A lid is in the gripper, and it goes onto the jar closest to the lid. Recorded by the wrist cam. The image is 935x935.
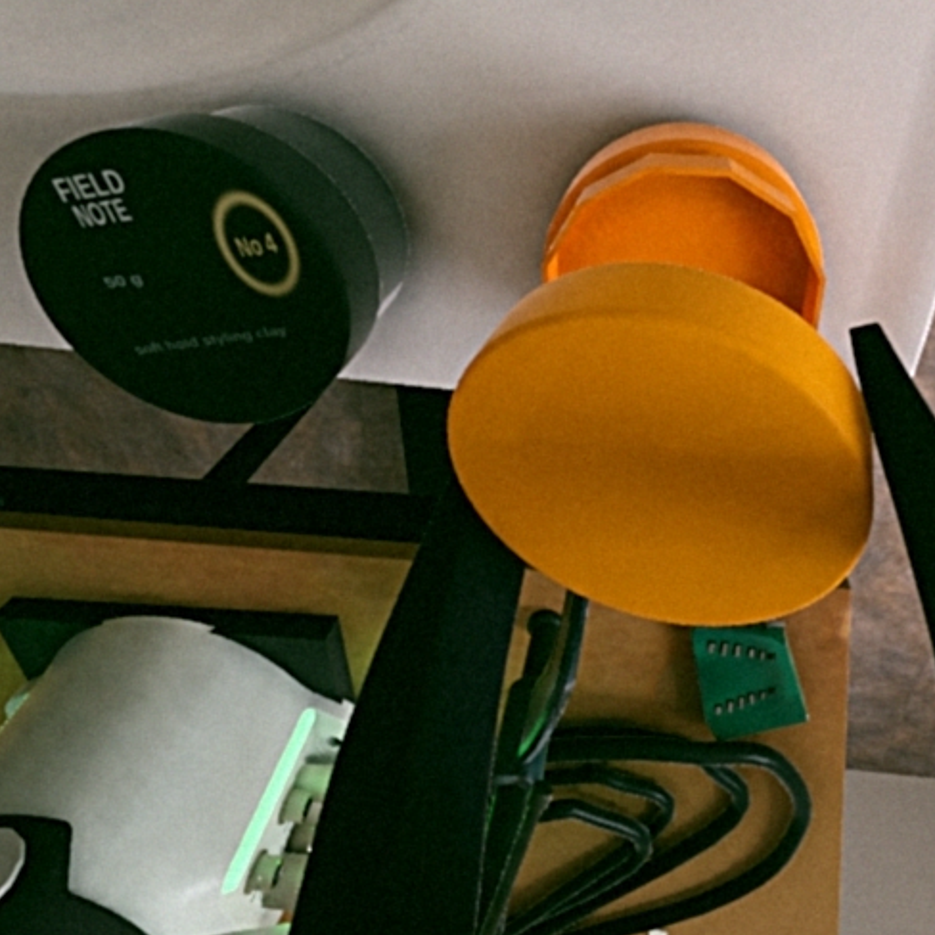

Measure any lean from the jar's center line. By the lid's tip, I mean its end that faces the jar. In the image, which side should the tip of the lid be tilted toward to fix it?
Left

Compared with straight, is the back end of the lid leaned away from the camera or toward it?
Away from the camera

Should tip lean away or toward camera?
away

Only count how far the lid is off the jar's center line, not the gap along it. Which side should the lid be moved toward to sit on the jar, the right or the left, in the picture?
right

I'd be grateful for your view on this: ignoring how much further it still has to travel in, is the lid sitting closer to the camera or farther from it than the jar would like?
farther
